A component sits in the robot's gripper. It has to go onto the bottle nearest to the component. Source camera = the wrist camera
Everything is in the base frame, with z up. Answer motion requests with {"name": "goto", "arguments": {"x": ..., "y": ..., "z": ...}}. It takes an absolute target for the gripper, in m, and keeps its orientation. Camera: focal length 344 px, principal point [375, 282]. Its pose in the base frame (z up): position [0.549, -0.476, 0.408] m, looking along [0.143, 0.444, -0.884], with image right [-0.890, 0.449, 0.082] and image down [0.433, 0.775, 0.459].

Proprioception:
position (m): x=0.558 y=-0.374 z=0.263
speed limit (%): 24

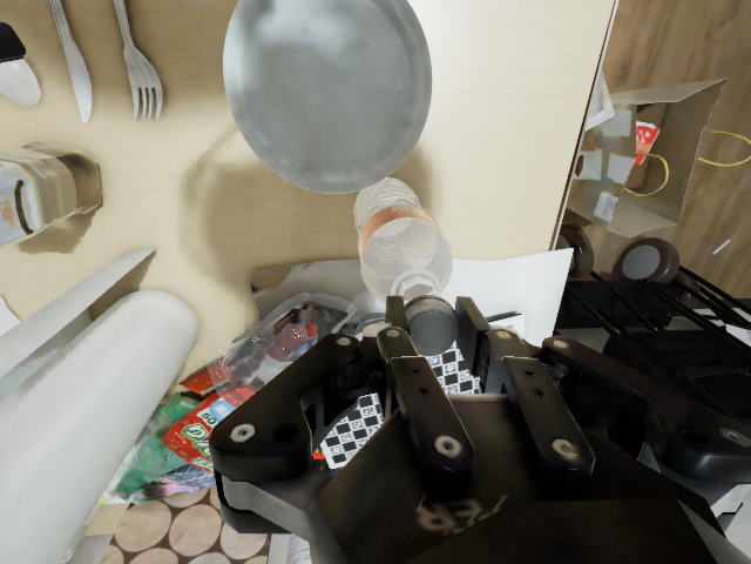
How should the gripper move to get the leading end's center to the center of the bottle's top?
{"name": "goto", "arguments": {"x": 0.558, "y": -0.369, "z": 0.232}}

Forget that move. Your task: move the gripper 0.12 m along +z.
{"name": "goto", "arguments": {"x": 0.558, "y": -0.374, "z": 0.383}}
